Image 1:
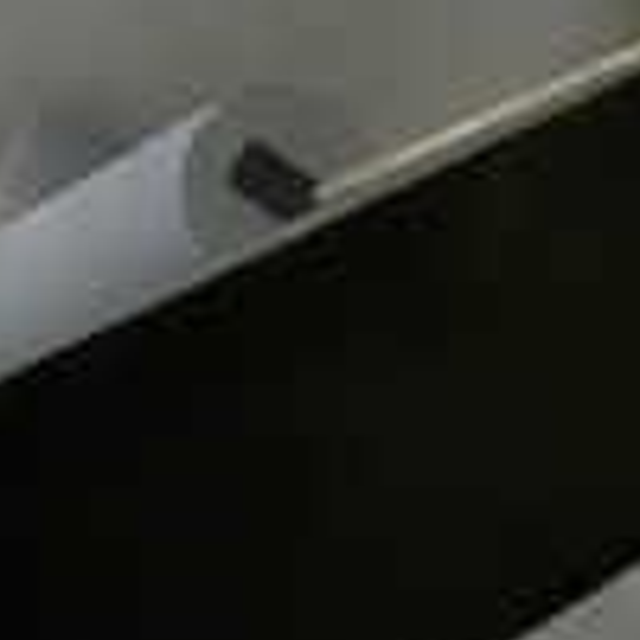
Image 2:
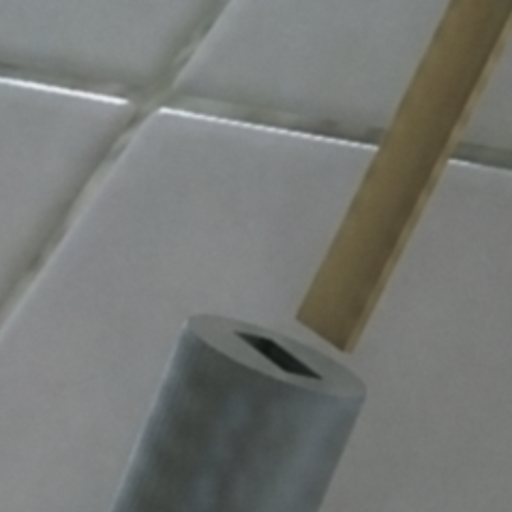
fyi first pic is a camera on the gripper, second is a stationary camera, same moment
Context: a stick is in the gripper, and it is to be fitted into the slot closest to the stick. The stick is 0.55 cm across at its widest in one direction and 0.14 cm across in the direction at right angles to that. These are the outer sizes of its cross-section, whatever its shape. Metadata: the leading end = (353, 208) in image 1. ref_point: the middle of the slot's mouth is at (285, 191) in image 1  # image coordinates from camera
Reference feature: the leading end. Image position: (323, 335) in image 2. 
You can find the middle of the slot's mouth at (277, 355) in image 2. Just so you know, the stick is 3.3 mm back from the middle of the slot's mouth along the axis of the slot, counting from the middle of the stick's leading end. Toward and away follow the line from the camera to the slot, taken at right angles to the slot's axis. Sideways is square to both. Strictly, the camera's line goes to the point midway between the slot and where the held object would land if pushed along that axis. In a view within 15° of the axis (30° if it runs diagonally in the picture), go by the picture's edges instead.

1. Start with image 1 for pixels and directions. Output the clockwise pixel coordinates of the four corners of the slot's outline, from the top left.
(250, 135), (347, 200), (320, 248), (222, 182)
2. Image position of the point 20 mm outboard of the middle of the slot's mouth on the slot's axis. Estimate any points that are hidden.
(413, 125)
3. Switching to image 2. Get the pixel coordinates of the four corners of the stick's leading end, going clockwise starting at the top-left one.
(292, 317), (304, 318), (353, 354), (342, 352)
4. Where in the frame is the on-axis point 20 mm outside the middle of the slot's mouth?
(376, 112)
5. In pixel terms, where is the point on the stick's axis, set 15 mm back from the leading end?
(411, 157)
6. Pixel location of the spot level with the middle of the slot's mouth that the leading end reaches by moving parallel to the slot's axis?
(306, 375)
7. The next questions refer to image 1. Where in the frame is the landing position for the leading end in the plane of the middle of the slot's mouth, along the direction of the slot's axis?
(332, 218)
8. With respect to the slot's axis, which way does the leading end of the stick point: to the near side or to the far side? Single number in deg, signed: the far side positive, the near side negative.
-3.6
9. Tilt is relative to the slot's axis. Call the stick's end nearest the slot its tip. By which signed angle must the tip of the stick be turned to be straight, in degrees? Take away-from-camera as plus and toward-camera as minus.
+3.6°
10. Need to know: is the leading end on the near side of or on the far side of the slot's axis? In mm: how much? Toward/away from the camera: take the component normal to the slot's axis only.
far side, 2 mm
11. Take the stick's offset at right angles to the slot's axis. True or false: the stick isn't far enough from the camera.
False
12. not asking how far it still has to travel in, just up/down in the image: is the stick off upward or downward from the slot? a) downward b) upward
a
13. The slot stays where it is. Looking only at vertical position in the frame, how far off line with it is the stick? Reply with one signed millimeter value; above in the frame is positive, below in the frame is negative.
-3 mm
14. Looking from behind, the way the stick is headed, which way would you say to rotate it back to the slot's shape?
Clockwise.
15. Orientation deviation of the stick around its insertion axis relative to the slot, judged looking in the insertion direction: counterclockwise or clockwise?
counterclockwise
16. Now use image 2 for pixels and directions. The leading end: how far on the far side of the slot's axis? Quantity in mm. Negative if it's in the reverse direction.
-3
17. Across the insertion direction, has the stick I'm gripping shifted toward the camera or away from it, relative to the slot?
It has shifted toward the camera.
